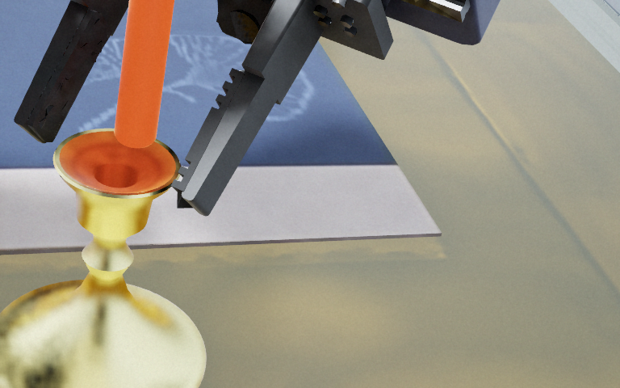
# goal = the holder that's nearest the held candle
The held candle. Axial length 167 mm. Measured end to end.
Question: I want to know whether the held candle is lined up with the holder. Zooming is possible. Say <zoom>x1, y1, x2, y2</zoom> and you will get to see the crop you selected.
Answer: <zoom>10, 20, 230, 240</zoom>
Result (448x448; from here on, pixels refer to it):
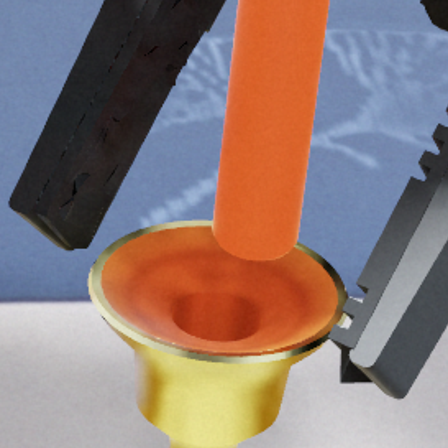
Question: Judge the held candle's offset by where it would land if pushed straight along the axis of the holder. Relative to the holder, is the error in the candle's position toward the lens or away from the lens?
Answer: Away from the lens
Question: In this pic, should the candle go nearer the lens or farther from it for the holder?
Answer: Nearer
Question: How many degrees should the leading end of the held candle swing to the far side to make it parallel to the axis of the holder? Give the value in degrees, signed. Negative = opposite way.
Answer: -3
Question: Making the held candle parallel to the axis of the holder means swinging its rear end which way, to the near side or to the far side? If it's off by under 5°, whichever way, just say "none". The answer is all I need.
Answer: none
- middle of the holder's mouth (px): (220, 285)
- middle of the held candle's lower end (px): (254, 238)
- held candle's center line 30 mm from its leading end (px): (278, 46)
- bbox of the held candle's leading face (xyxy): [211, 214, 297, 263]
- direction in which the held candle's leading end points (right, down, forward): [-0.18, 0.79, 0.58]
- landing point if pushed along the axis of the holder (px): (250, 277)
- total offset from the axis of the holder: 4.9 mm
